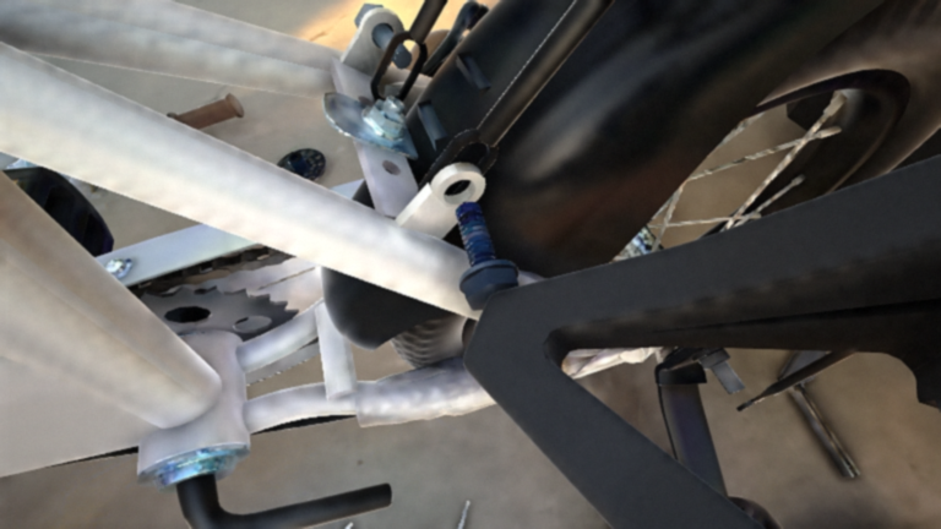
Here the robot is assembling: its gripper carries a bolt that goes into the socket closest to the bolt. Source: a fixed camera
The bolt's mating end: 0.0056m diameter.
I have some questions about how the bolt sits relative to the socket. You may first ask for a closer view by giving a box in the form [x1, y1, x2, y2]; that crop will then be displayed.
[410, 130, 600, 320]
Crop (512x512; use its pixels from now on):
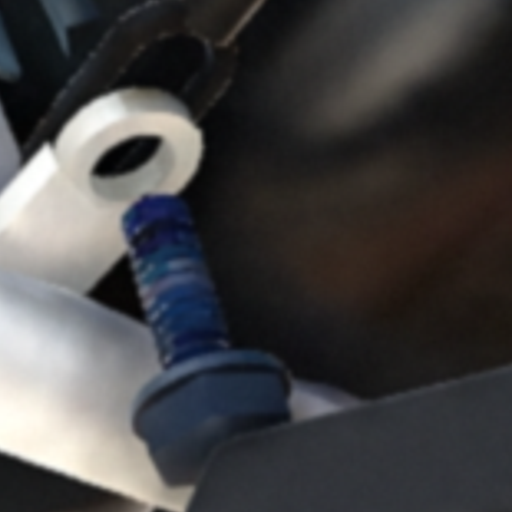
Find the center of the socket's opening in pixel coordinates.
(133, 168)
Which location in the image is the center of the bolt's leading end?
(155, 218)
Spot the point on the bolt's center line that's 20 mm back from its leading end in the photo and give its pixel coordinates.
(219, 431)
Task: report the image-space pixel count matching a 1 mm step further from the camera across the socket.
8.2
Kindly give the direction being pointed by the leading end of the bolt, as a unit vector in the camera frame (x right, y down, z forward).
[-0.23, -0.83, 0.51]
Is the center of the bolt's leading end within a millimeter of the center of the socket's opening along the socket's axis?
no
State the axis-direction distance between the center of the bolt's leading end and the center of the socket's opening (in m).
0.0037 m
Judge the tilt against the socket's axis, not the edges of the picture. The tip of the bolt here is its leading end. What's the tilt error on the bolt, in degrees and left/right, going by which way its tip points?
8° right
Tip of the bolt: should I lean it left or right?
Left.
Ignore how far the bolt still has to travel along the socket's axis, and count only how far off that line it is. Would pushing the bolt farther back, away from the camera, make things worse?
Yes
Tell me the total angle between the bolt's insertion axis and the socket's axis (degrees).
8°
